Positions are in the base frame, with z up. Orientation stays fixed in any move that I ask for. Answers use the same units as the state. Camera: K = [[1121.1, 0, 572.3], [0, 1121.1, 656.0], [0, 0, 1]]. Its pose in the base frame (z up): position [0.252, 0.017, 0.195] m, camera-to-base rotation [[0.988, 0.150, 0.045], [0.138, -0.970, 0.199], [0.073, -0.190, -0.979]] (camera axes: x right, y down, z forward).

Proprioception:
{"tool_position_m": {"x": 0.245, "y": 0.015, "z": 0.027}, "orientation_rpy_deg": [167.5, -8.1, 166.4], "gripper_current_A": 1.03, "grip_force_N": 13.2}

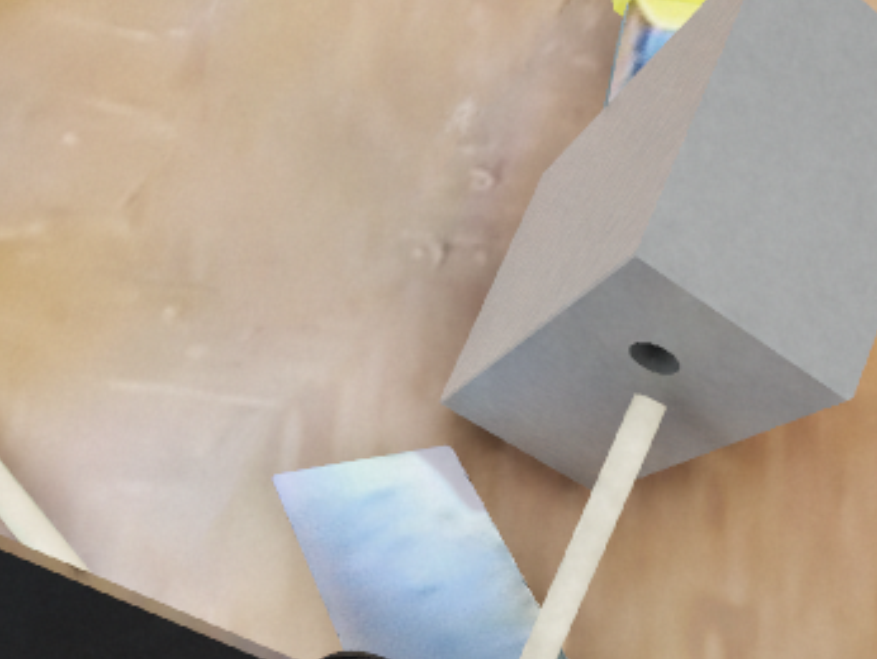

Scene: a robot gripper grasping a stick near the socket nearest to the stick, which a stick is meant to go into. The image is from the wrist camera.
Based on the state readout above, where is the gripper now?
{"x": 0.245, "y": 0.015, "z": 0.027}
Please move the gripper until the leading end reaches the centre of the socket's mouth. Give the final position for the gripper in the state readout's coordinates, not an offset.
{"x": 0.244, "y": 0.018, "z": 0.034}
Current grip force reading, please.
13.2 N
